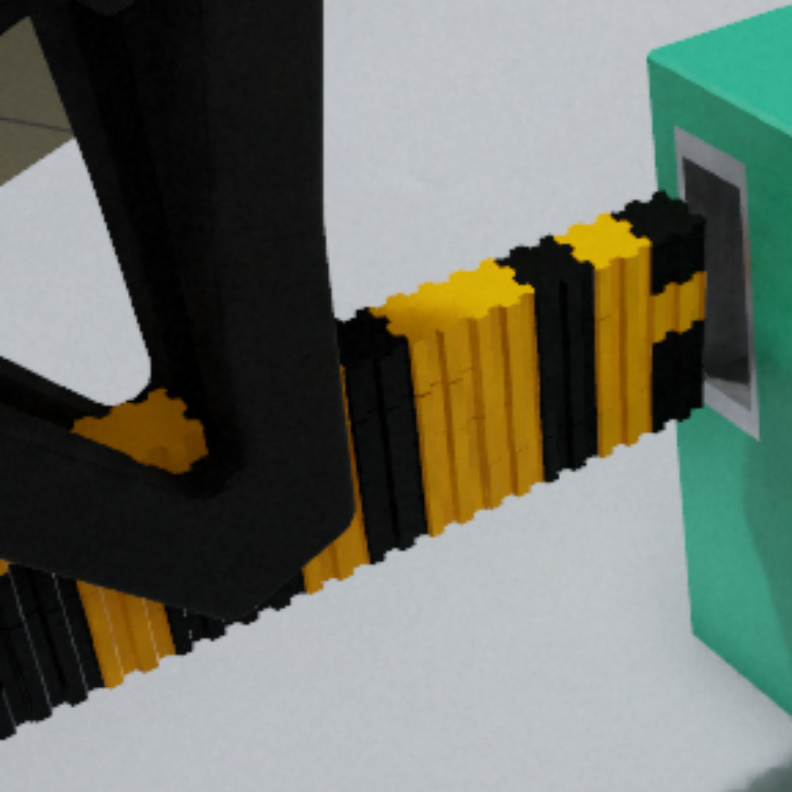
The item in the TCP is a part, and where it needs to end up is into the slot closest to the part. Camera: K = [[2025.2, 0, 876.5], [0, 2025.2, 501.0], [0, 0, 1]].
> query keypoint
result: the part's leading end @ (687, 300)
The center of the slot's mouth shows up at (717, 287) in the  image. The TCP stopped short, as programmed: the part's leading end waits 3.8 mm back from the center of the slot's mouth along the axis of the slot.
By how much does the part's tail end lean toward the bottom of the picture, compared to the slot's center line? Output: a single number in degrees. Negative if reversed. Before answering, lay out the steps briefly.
Leading end at (687, 300)
50 mm back along its center line: (217, 502)
If it were straight, that would be at (214, 493)
The difference has a component of 8.9 px toward the bottom of the picture
At about 11.69 px/mm, that's 8.9 / 11.69 = 0.8 mm
Its tail end leans asin(0.8 / 50) = 1° that way, so its leading end points toward the top of the picture
=> 1
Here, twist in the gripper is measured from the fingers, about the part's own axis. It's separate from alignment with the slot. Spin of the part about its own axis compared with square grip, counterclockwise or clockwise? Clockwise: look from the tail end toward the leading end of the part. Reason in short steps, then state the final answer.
Across its leading end, its midline runs from (685, 389) to (688, 204)
Square in the fingers, that would run from (694, 397) to (679, 197)
So it's rolled about 8° clockwise
=> clockwise
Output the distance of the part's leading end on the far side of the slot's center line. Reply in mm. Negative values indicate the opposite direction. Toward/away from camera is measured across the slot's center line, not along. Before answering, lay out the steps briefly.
Leading end at (687, 300), slot at (717, 287)
Gap along the axis ≈ 3.8 mm
Pushed straight in, it lands at (718, 287)
Its miss has a component of 0.3 px to the near side
Scale that way ≈ 4.92 px/mm
Offset = 0.3 / 4.92 = 0.1 mm
=> -0.1
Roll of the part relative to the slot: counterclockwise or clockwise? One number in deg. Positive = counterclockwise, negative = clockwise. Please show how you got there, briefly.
Across its leading end, its midline runs from (685, 389) to (688, 204)
Matched to the slot, that would run from (695, 397) to (678, 196)
So it's rolled about 9° clockwise
=> -9
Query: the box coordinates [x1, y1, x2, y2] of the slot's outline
[682, 154, 751, 413]
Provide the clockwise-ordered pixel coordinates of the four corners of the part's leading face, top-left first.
(667, 186), (710, 221), (705, 407), (666, 372)
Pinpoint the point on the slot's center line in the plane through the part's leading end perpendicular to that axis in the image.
(686, 299)
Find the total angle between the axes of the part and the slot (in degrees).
1°
